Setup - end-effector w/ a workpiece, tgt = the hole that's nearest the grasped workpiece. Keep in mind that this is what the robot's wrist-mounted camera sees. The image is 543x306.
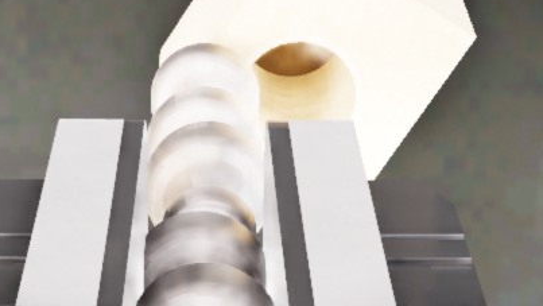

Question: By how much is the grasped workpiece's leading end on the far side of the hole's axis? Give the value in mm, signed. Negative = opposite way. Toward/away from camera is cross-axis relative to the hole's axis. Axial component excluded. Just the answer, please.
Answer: -0.9
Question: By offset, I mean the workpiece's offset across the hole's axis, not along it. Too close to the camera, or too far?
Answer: Too close.
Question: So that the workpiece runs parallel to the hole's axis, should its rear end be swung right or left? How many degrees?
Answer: left, 1°
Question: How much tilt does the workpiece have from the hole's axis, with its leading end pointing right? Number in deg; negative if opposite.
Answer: -1
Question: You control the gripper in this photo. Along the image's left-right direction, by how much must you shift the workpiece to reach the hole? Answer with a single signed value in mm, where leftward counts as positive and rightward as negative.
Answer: -9.5 mm
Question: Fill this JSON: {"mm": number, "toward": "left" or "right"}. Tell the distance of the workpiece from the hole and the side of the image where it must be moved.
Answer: {"mm": 9.5, "toward": "right"}
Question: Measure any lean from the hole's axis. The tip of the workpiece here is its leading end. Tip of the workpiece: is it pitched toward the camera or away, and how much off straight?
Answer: Away, 4°
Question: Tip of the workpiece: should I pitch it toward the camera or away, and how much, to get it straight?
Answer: Toward, 4°
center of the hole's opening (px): x=298, y=96
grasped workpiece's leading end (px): x=204, y=93
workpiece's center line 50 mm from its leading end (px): x=203, y=268
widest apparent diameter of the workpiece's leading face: 108 px
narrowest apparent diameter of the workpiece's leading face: 103 px
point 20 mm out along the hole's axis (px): x=305, y=171
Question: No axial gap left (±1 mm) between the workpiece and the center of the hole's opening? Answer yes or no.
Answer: yes
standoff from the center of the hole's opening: 0.4 mm
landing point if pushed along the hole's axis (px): x=205, y=92
